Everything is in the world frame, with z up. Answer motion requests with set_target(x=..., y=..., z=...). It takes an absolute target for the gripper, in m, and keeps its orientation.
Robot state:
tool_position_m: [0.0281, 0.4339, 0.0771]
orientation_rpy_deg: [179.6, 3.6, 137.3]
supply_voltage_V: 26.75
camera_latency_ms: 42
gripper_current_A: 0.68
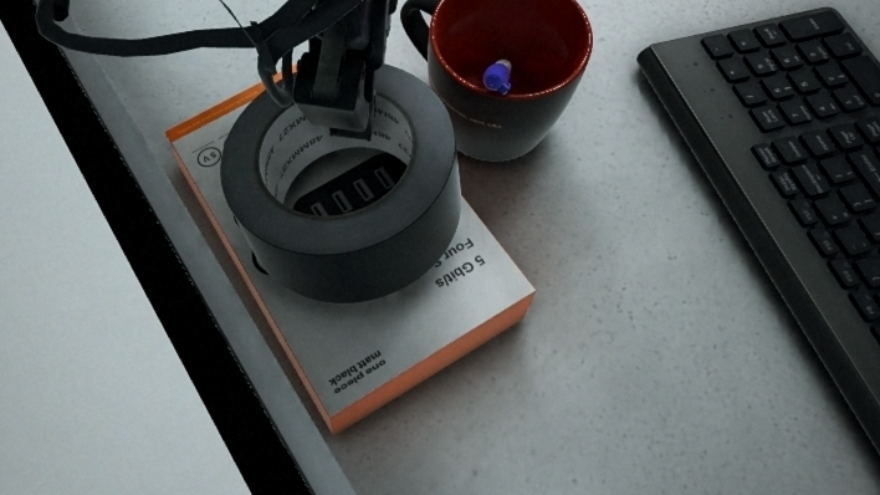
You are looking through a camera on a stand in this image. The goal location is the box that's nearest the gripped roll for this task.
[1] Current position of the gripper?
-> [0.0281, 0.4339, 0.0771]

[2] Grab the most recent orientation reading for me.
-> [179.6, 3.6, 137.3]
